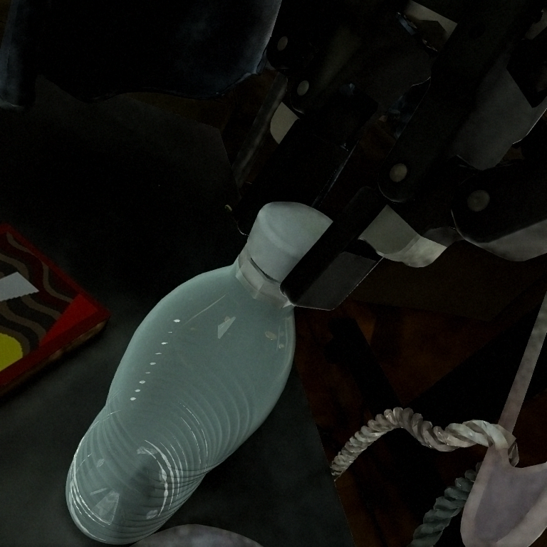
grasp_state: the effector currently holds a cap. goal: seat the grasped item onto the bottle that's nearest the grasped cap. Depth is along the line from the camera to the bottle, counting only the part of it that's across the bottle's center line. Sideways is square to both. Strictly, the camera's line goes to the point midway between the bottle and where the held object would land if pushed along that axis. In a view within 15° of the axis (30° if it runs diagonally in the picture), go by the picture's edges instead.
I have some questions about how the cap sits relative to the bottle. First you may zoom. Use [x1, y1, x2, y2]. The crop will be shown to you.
[210, 180, 370, 340]
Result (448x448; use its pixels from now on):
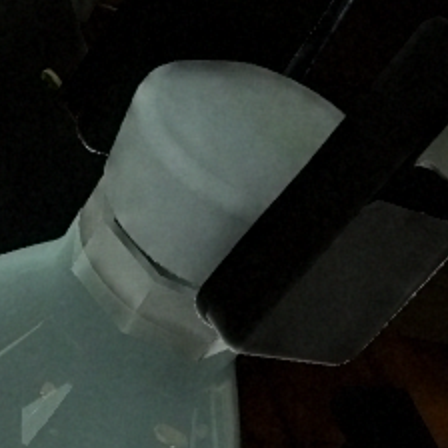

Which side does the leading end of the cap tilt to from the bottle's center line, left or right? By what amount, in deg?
right, 7 degrees

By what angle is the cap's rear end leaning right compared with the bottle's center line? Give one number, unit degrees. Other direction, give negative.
-7

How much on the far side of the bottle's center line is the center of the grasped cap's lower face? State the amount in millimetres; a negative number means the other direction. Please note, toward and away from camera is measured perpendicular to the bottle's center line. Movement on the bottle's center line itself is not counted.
0.9

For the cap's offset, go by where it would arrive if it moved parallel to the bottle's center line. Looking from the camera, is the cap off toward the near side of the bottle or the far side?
Far side

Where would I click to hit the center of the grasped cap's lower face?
(226, 214)

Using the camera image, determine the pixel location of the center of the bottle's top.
(196, 229)

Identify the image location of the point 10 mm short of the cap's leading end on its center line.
(261, 146)

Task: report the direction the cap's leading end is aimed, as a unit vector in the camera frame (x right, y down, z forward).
[-0.35, 0.72, 0.60]

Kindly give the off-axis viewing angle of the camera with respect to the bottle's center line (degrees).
56 degrees

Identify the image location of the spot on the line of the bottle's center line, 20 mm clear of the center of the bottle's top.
(286, 98)

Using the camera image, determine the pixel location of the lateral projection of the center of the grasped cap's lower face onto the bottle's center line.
(210, 208)

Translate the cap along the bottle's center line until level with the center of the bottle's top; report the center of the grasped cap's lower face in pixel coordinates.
(211, 235)

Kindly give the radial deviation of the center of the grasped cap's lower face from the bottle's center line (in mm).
2.0 mm
